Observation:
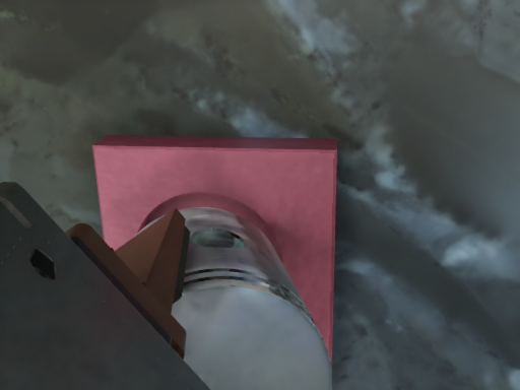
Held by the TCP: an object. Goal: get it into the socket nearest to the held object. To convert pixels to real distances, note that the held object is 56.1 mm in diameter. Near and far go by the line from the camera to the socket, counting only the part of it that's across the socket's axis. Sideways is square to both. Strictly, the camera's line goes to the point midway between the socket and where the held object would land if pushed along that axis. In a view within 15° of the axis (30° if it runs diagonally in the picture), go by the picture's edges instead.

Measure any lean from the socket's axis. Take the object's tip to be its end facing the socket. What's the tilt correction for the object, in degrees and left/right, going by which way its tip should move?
14° right
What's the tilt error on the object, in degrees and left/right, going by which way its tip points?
14° left
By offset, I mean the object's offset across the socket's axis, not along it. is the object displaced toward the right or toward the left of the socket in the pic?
toward the right
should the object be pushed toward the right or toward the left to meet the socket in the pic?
toward the left
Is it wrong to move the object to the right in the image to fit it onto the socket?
Yes
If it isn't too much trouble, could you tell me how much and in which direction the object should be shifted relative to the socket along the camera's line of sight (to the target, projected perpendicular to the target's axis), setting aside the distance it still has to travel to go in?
5.2 mm away from the camera
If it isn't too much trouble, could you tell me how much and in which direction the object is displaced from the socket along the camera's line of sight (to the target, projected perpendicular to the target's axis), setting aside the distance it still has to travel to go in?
5.2 mm toward the camera
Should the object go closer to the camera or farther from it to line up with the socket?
Farther
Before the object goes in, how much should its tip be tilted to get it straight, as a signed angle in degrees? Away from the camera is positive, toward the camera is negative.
-12°
